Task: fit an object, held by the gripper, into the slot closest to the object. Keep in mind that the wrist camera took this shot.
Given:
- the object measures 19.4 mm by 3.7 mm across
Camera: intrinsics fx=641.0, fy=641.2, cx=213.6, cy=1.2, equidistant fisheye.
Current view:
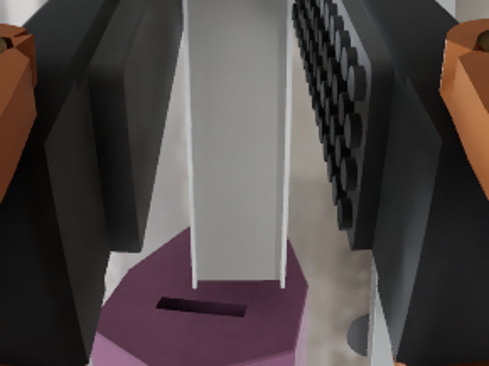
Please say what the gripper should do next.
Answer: Tilt the object's rear end 6° farther from the camera, pivoting on its leading end. Turn it 12° clockwise, as seen from its rear end. Move the object 8.5 mm left and 6.3 mm farther from the camera. Then slide it straight in.
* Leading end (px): (238,283)
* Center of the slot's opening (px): (201,307)
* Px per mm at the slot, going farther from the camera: 2.4
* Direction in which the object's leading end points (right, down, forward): [0.02, 0.97, 0.23]
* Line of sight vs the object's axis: 52°
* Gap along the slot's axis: 10.1 mm
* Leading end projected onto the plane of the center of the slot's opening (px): (240,320)
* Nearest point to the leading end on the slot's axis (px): (198,270)
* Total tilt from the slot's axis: 6°
